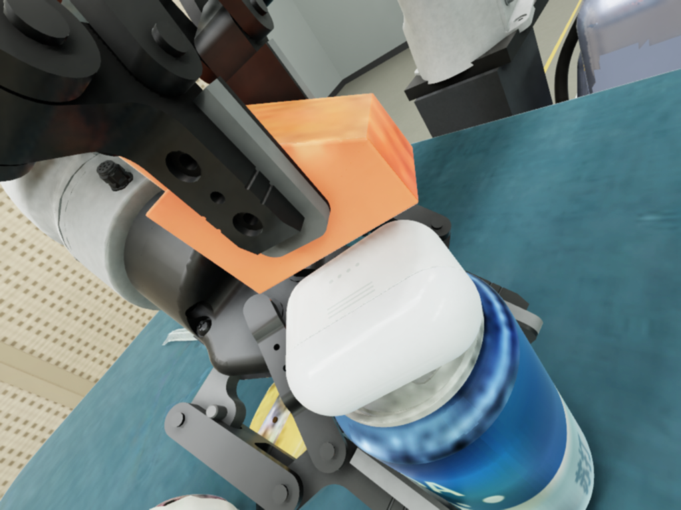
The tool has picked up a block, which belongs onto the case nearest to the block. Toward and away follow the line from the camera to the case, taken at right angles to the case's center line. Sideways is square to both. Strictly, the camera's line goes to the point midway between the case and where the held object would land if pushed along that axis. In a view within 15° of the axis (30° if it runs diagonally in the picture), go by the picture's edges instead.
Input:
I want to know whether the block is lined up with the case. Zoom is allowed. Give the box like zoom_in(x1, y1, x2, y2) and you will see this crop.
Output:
zoom_in(190, 100, 510, 420)
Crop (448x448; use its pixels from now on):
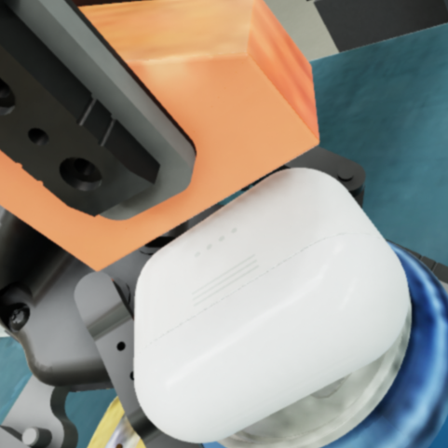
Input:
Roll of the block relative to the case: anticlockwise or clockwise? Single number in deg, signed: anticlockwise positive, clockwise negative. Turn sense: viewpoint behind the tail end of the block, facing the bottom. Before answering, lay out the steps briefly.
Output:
Across its bottom, its midline runs from (113, 229) to (316, 100)
Matched to the case, that would run from (107, 253) to (308, 82)
So it's rolled about 17° clockwise
Answer: -17
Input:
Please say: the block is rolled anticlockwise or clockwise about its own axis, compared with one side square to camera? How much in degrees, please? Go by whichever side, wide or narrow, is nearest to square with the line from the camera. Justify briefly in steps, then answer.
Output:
Across its bottom, its midline runs from (113, 229) to (316, 100)
Square to the camera, that would run from (107, 272) to (293, 75)
So it's rolled about 33° clockwise
Answer: clockwise, 33°
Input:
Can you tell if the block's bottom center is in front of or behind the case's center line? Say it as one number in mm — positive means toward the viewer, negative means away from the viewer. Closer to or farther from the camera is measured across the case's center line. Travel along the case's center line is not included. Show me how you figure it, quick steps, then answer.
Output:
Bottom at (199, 175), case at (219, 262)
Gap along the axis ≈ 4.2 mm
Pushed straight on, it lands at (209, 187)
Its miss has a component of 61.0 px away from the viewer
Scale that way ≈ 2.54 px/mm
Offset = 61.0 / 2.54 = 24.0 mm
Answer: -24.0
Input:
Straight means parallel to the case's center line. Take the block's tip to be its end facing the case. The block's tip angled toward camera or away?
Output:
toward
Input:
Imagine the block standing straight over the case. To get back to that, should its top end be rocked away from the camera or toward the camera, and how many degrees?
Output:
Toward the camera, 3 degrees.
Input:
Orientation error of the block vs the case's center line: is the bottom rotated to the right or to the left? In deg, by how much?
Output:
right, 5°
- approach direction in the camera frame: [0.58, 0.63, 0.52]
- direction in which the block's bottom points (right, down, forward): [0.66, 0.59, 0.47]
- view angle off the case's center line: 54°
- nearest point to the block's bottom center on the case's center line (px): (206, 248)
